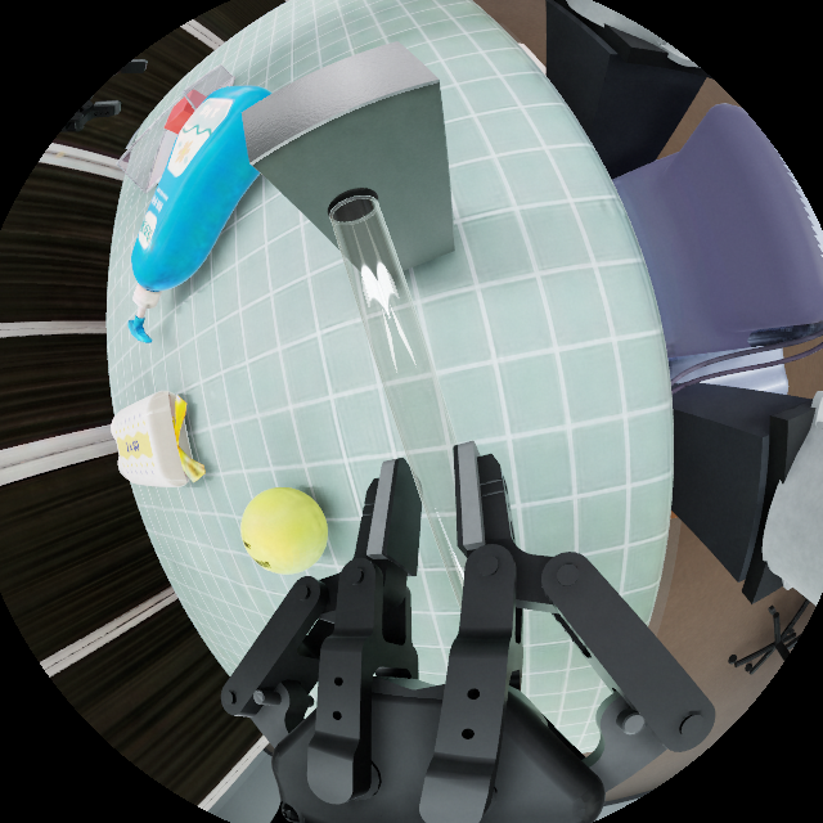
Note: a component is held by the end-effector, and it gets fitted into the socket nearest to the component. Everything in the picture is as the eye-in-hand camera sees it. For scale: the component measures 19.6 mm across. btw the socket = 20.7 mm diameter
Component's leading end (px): (353, 209)
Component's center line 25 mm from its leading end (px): (372, 264)
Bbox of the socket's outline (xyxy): [327, 187, 378, 222]
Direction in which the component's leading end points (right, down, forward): [-0.31, -0.94, -0.12]
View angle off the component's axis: 58 degrees
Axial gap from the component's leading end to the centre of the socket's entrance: 3.3 mm
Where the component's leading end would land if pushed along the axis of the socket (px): (351, 203)

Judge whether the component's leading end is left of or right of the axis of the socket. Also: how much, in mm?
0.3 mm left

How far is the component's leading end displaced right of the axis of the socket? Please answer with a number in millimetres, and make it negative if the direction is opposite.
-0.3

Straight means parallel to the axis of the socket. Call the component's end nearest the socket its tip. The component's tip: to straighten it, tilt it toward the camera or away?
Away, by 5°.

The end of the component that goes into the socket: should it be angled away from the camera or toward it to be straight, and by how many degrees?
Away from the camera, 5°

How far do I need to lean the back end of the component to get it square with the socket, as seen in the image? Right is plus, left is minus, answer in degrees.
3°

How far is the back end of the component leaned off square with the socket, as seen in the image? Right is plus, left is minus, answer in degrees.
-3°

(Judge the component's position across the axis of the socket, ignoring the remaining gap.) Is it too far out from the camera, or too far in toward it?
Too far in toward the camera, 1.6 mm.

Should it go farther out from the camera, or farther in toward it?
Farther out from the camera, 1.6 mm.

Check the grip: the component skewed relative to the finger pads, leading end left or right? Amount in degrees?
0 degrees
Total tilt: 6 degrees
